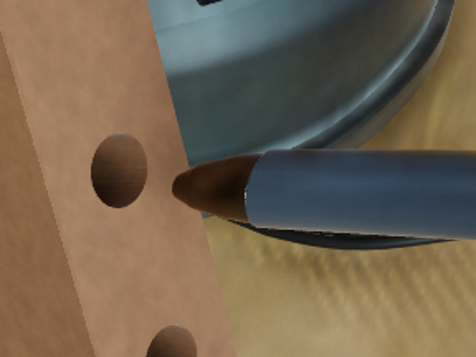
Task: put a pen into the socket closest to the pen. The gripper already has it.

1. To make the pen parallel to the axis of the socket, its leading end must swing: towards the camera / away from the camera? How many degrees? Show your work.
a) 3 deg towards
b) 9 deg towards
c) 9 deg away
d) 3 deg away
If it were straight, the pen would be seen about 48° from end-on
It's seen about 57° from end-on
Its rear end leans 57 - 48 = 9° away from the camera, so its leading end points towards the camera
Answer: c
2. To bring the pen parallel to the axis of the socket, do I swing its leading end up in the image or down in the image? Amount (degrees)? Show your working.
Leading end at (176, 186)
30 mm back along its center line: (417, 194)
If it were straight, that would be at (396, 187)
The difference has a component of 7.2 px down in the image
At about 9.34 px/mm, that's 7.2 / 9.34 = 0.8 mm
Its rear end leans asin(0.8 / 30) = 2° that way, so its leading end points up in the image
Answer: 2 deg down
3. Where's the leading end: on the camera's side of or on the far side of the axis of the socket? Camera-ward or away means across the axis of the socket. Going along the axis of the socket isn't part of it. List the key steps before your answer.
Leading end at (176, 186), socket at (119, 170)
Gap along the axis ≈ 8.9 mm
Pushed straight in, it lands at (126, 186)
Its miss has a component of 6.8 px away from the camera
Scale that way ≈ 5.27 px/mm
Offset = 6.8 / 5.27 = 1.3 mm
Answer: far side
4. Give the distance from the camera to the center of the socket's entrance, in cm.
14.7 cm
